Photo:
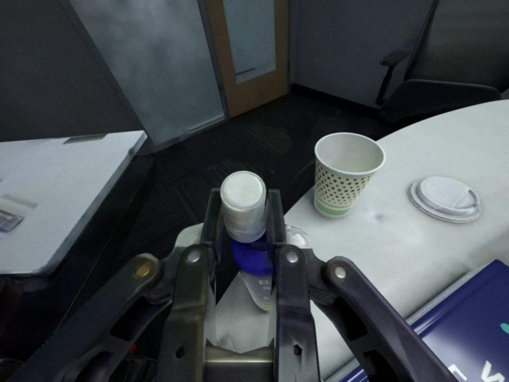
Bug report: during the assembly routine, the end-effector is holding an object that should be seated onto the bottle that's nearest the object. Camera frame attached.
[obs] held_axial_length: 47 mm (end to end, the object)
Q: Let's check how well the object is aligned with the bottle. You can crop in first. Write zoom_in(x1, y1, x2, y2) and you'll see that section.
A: zoom_in(180, 140, 320, 280)
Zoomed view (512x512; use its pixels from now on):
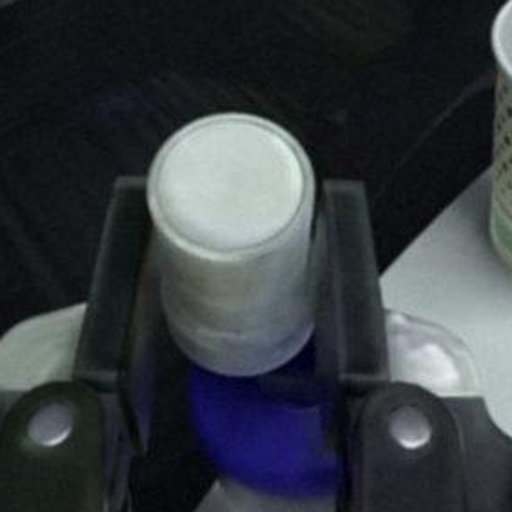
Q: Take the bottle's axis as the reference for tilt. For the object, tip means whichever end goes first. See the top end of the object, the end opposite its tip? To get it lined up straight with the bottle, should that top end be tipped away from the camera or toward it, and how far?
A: Away from the camera, 16 degrees.
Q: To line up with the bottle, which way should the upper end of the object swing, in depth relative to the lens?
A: Away from the lens
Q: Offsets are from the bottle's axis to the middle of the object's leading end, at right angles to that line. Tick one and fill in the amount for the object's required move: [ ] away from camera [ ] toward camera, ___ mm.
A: Toward camera, 2 mm
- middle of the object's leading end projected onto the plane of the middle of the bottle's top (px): (248, 326)
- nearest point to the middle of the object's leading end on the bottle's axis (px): (285, 296)
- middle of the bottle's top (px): (290, 324)
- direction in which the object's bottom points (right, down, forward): [-0.01, 0.46, 0.89]
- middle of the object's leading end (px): (241, 299)
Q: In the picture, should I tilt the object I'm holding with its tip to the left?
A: No
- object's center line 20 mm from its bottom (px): (238, 259)
